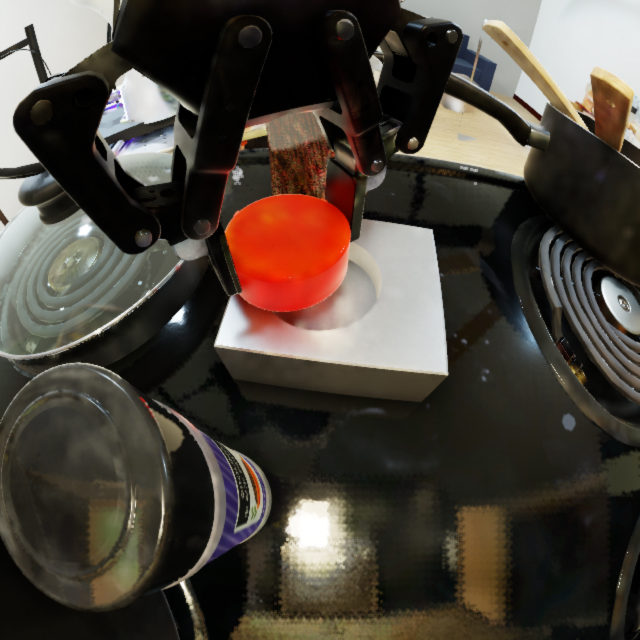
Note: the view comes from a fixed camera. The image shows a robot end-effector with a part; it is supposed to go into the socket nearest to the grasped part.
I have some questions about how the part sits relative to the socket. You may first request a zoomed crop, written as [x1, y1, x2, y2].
[100, 110, 400, 410]
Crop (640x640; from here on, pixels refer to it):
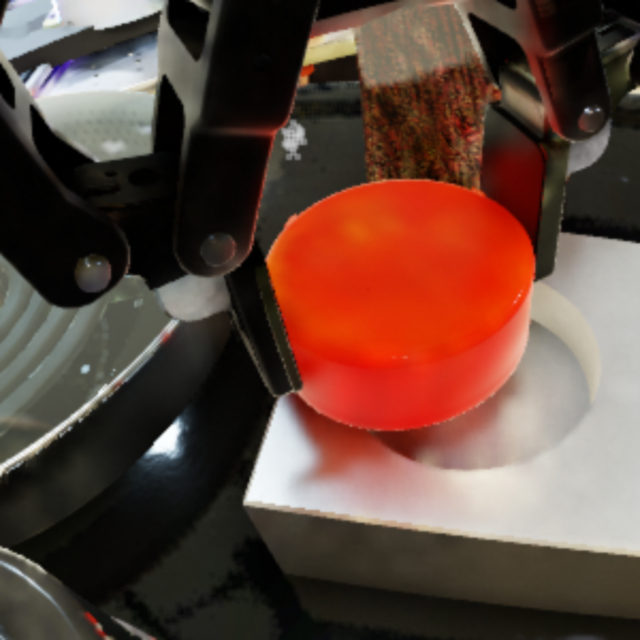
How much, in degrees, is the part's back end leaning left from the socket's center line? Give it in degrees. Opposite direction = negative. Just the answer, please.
1
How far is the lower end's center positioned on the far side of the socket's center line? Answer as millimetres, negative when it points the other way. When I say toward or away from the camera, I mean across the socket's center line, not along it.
7.7
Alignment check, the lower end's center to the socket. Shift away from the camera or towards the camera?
Towards
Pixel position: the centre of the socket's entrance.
(472, 356)
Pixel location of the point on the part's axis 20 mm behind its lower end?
(397, 263)
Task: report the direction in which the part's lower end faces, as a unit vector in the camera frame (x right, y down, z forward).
[-0.01, 0.53, 0.85]
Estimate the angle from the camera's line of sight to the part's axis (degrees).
42°
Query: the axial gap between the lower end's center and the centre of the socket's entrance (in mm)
0.9 mm
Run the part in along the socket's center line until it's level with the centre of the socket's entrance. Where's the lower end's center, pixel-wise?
(403, 331)
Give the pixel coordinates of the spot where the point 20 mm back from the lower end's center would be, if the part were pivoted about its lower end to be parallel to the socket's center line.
(398, 263)
